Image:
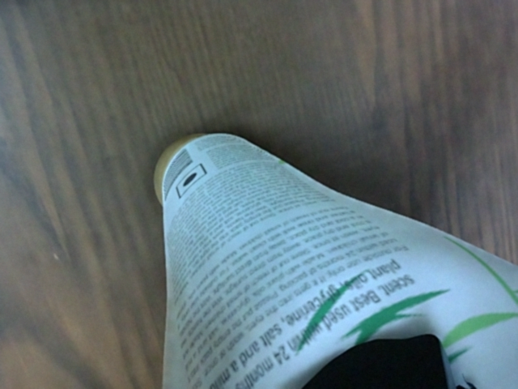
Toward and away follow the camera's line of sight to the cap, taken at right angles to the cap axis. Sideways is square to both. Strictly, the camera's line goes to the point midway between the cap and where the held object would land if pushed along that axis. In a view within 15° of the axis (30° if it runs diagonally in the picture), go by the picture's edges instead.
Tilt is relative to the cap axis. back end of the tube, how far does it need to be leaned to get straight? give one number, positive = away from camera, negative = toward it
+5°
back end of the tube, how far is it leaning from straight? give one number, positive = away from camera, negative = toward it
-5°
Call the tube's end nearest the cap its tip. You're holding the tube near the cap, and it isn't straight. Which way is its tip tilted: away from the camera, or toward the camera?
away
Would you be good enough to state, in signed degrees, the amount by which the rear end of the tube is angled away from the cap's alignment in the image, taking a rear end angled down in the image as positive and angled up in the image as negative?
+9°
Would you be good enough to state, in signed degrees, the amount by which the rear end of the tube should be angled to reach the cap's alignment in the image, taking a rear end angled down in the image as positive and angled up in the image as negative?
-9°
